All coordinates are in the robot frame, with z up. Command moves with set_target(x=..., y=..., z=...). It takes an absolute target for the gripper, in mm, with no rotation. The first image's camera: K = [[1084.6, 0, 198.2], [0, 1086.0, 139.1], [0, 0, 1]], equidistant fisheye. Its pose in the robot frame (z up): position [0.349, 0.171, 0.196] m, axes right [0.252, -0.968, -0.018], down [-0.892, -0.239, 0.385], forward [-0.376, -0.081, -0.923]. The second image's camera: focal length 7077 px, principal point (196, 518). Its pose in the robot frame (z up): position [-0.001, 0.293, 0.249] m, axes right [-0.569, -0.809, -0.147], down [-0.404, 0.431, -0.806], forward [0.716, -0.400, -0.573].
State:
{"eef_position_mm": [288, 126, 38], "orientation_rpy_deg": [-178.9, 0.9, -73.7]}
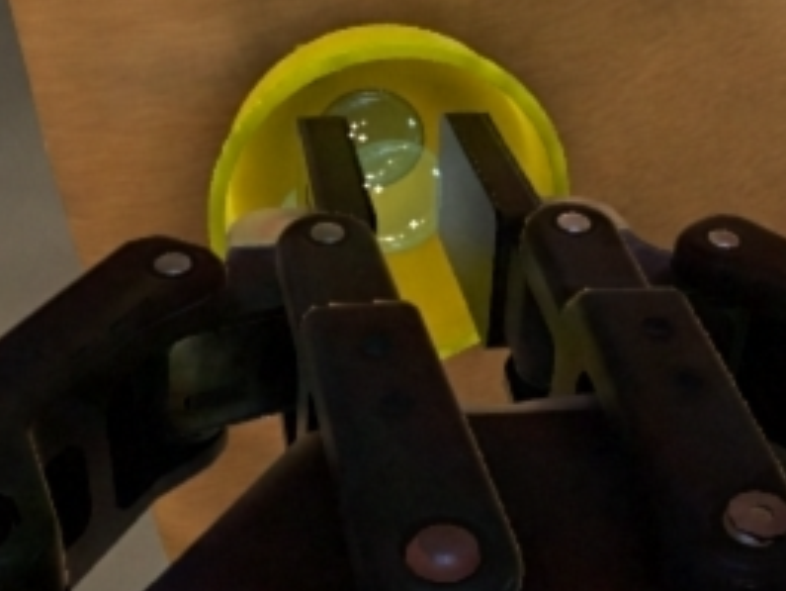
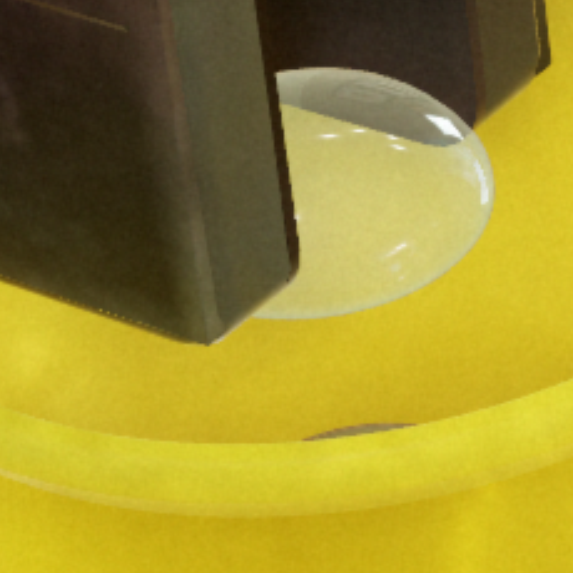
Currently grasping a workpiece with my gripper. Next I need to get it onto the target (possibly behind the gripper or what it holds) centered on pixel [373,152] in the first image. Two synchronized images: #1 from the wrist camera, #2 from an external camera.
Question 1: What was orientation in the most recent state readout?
[-178.9, 0.9, -73.7]
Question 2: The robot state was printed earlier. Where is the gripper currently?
[288, 126, 38]
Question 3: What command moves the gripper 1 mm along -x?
set_target(x=287, y=126, z=38)
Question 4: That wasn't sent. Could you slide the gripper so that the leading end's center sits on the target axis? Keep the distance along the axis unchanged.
set_target(x=288, y=126, z=38)
